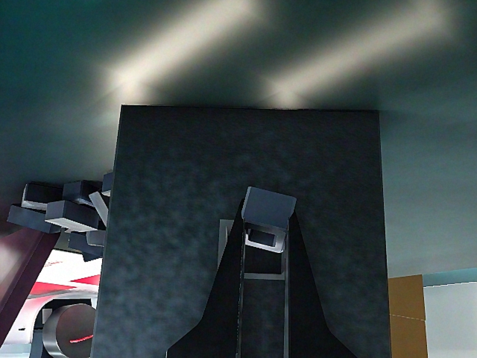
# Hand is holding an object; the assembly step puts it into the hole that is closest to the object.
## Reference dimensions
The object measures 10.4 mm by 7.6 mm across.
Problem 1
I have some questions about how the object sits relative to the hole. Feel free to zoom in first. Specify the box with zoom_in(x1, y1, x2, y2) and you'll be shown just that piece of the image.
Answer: zoom_in(190, 170, 330, 310)
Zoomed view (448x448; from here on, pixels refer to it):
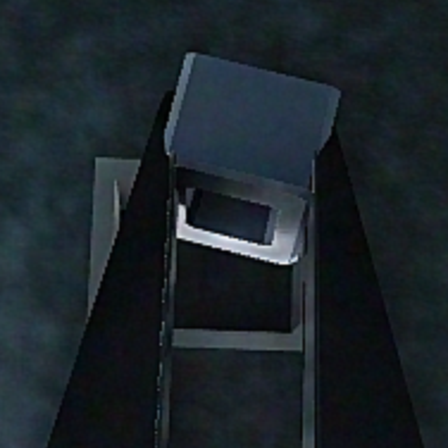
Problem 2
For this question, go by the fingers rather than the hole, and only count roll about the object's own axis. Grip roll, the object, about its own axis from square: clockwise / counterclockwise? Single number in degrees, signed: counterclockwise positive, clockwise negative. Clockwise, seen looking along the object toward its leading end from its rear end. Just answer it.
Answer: -12
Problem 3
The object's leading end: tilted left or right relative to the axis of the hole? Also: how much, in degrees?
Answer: 0°
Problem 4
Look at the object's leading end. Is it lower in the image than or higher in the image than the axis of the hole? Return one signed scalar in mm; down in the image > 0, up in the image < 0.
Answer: -1.7
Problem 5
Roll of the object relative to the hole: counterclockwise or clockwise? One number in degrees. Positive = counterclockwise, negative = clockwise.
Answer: -12
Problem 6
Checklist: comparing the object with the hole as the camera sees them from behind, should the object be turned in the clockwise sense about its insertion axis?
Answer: No
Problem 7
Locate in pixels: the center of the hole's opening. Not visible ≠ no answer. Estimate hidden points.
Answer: (206, 253)
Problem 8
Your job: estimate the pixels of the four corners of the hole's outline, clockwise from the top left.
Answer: (115, 175), (302, 181), (300, 333), (108, 326)
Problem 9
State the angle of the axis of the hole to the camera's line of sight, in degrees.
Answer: 13°
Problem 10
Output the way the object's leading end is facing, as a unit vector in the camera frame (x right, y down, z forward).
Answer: [0.00, 0.36, 0.93]
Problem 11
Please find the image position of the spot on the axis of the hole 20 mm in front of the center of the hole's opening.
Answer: (212, 189)
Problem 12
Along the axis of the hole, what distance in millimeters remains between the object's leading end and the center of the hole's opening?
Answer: Can't tell exactly when looking along the axis: roughly 1 to 17 mm. A side view would help.
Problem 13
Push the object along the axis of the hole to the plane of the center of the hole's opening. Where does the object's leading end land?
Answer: (233, 231)
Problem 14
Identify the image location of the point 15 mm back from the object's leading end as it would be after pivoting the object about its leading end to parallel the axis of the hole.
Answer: (245, 148)
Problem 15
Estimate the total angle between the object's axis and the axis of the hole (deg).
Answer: 1°
